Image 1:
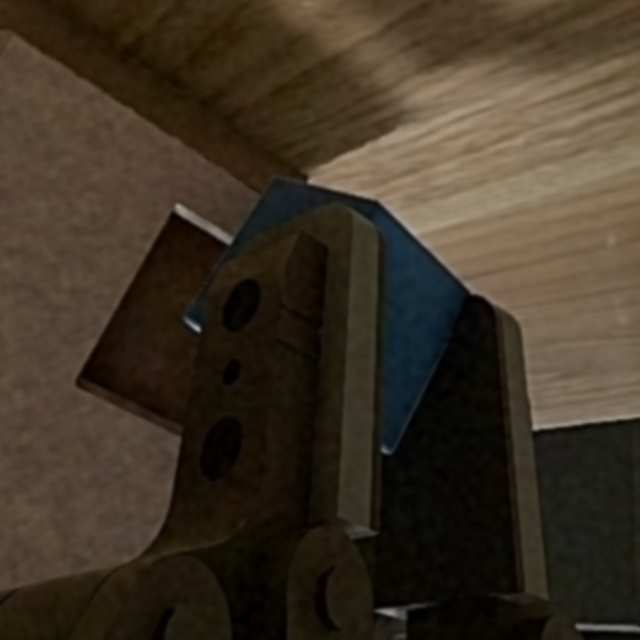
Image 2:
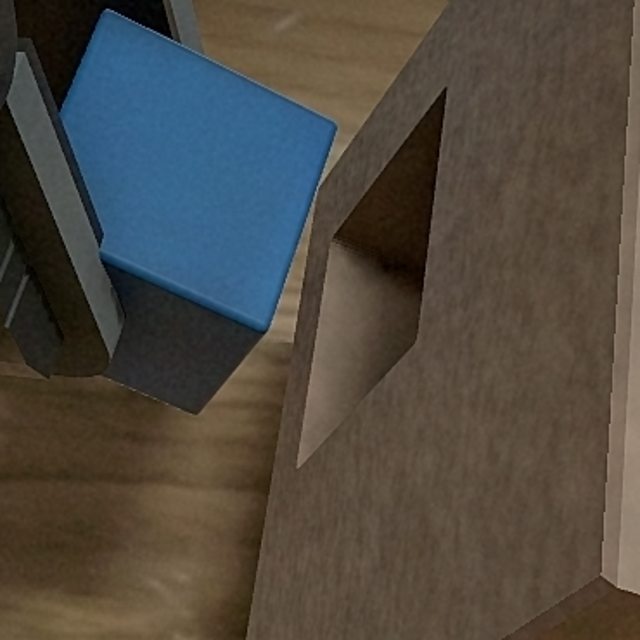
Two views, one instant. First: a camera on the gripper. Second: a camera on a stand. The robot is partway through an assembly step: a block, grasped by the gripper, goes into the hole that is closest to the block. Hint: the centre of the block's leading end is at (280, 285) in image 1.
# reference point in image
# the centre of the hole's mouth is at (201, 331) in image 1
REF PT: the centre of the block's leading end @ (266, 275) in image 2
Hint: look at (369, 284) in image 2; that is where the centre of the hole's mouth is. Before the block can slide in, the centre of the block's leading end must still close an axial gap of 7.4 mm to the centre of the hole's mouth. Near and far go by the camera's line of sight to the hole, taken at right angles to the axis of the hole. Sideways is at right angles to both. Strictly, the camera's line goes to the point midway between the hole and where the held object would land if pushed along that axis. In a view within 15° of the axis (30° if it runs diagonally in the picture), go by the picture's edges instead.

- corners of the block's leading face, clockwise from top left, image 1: (274, 173), (365, 258), (286, 397), (180, 317)
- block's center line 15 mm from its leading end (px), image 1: (339, 309)
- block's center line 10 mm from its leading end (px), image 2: (177, 235)
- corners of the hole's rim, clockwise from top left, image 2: (448, 83), (416, 341), (295, 471), (331, 238)
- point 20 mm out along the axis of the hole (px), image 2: (177, 215)
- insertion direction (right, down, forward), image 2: [0.89, 0.27, 0.37]
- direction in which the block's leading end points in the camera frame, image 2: [0.88, 0.37, 0.30]
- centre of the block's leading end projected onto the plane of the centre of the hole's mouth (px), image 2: (331, 298)
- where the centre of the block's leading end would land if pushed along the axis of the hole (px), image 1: (258, 277)

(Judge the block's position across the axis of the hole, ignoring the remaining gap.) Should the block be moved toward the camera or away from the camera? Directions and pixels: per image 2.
toward the camera

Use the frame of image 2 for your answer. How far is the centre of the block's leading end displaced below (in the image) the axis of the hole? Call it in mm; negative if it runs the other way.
2.7

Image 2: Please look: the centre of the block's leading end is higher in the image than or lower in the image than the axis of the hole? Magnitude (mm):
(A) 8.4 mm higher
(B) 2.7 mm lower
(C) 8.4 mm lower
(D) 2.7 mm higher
B

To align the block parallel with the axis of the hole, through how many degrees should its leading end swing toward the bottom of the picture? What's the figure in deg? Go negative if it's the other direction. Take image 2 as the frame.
-5

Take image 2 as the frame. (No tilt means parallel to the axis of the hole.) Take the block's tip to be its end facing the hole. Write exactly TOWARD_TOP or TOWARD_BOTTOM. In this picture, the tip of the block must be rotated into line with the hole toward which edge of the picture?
TOWARD_TOP

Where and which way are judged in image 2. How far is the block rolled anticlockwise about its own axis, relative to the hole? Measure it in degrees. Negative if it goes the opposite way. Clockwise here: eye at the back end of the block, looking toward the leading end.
-6

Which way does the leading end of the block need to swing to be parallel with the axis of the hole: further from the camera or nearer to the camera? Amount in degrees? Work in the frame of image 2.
5° further

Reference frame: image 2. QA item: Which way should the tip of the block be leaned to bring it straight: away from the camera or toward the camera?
The tip should be leaned 5° away from the camera.
